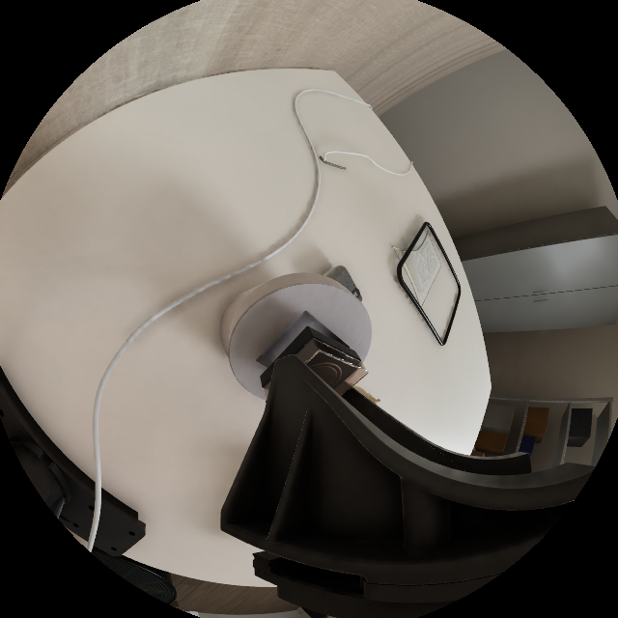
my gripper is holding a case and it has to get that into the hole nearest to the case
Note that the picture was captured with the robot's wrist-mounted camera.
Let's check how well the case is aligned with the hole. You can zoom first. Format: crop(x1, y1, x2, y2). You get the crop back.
crop(220, 250, 400, 430)
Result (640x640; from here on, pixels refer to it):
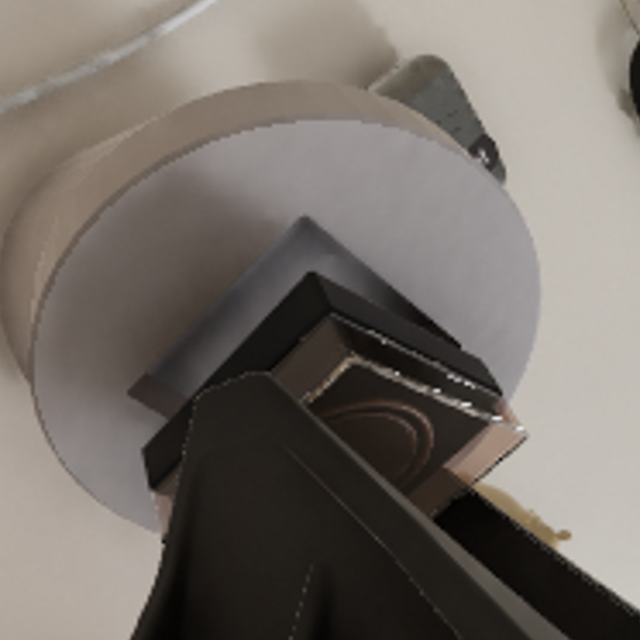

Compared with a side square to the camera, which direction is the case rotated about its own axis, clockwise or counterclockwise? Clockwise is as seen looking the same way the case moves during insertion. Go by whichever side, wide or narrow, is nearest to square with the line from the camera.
counterclockwise

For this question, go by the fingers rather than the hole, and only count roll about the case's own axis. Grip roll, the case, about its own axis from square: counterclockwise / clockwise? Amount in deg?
counterclockwise, 6°

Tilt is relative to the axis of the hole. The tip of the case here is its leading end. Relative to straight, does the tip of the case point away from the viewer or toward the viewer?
toward

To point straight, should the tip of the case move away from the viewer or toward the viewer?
away

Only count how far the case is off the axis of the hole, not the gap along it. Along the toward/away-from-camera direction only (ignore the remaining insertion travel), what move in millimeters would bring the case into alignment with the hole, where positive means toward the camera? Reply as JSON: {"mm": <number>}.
{"mm": -1.8}

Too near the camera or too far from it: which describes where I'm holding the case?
Too near the camera.

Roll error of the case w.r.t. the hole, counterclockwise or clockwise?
counterclockwise

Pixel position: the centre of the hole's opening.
[302, 371]

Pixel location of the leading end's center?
[317, 404]

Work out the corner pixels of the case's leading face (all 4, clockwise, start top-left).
[309, 265], [483, 358], [324, 503], [138, 448]

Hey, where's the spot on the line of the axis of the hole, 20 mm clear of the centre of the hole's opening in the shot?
[334, 448]

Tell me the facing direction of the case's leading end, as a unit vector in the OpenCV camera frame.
[-0.30, -0.55, 0.78]

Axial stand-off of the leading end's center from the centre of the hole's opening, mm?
11.2 mm

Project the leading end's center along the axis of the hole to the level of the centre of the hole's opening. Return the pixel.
[300, 364]
